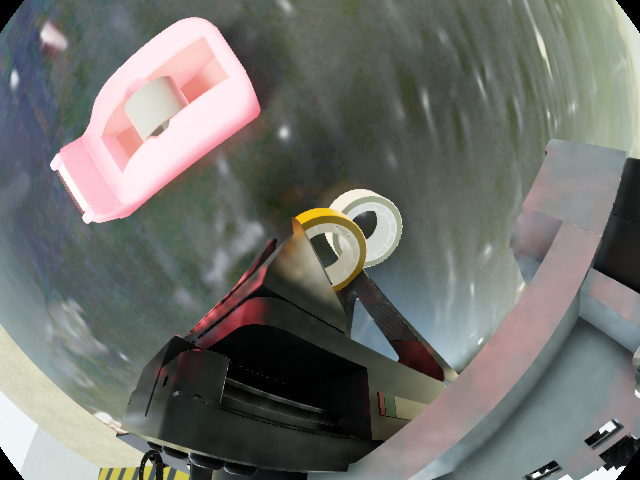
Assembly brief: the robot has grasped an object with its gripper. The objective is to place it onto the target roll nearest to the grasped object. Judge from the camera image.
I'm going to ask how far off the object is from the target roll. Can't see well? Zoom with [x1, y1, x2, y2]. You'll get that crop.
[180, 160, 470, 450]
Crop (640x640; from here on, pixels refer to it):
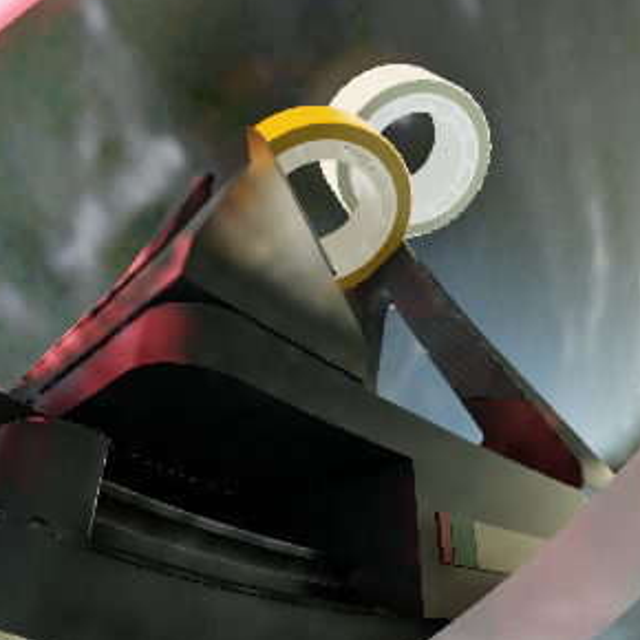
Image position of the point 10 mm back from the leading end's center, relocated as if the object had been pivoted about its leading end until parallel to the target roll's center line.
(319, 210)
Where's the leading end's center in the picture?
(309, 193)
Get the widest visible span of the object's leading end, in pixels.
180 px
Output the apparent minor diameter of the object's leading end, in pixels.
160 px
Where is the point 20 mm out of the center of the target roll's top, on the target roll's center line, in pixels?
(451, 193)
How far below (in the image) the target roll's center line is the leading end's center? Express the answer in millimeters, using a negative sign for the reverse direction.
5
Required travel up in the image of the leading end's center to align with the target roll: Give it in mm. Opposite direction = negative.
5
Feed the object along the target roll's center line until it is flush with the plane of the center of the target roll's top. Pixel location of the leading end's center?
(308, 191)
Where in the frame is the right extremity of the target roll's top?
(491, 155)
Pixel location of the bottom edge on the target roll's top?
(410, 238)
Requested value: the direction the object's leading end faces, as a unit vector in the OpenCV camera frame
[-0.22, -0.37, 0.90]
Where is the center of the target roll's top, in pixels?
(416, 161)
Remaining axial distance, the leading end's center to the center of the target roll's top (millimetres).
1 mm
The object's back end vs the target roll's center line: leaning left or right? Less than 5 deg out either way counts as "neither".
neither
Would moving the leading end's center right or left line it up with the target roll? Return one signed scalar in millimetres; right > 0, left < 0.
27
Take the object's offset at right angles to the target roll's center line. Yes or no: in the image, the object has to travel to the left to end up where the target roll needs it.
No
